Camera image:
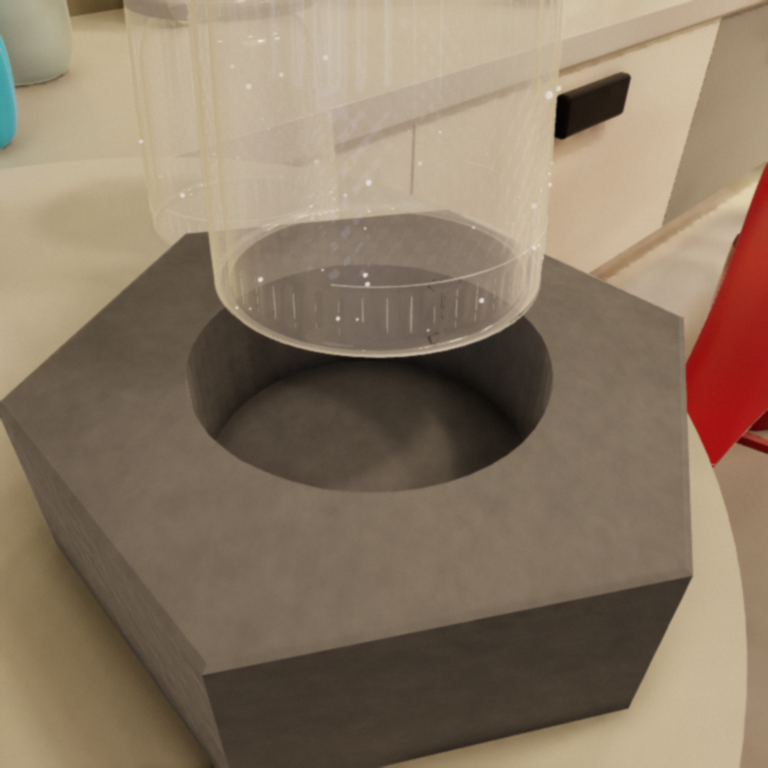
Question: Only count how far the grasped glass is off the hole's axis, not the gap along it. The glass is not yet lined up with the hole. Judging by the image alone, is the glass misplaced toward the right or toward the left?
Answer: Toward the right

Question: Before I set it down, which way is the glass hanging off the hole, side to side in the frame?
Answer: Right

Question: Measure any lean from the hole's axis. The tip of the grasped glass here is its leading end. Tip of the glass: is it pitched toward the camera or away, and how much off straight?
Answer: Toward, 3°

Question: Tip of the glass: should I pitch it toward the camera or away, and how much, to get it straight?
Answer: Away, 3°

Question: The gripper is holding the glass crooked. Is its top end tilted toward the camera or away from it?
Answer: away

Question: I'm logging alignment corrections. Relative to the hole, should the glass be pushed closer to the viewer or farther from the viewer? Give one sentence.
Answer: It should be pushed closer to the viewer.

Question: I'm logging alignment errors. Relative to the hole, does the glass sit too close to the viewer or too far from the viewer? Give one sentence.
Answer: It sits too far from the viewer.

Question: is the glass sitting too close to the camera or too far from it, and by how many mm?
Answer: too far from the camera, 28.5 mm
